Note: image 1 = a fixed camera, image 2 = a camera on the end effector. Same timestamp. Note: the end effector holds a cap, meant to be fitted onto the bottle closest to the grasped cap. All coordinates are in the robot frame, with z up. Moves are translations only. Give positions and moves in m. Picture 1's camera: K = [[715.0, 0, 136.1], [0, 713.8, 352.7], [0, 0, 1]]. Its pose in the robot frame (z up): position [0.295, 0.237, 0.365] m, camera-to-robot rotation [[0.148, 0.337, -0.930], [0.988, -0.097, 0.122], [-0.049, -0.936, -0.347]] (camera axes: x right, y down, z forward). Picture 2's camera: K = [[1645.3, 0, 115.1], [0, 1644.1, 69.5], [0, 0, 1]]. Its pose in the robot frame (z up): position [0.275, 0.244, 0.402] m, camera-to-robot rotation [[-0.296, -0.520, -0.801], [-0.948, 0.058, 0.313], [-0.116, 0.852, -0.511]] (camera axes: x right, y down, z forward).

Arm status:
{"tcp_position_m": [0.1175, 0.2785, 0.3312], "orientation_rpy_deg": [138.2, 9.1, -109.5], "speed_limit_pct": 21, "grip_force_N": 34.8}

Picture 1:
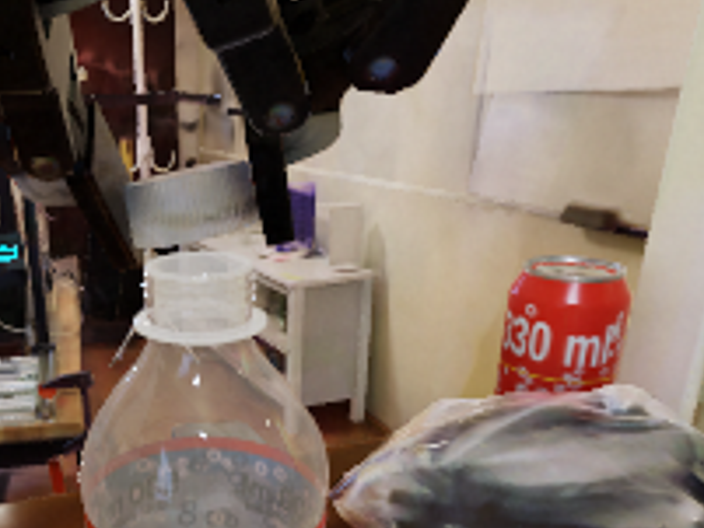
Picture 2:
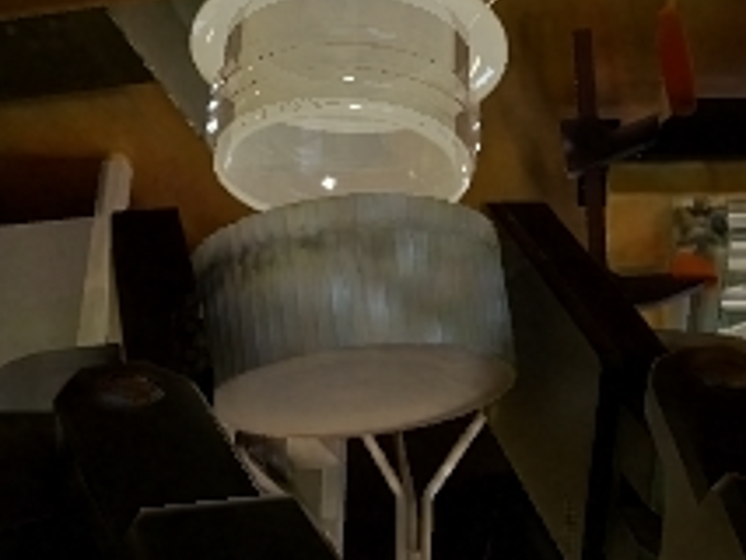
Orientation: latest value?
[138.2, 9.1, -109.5]
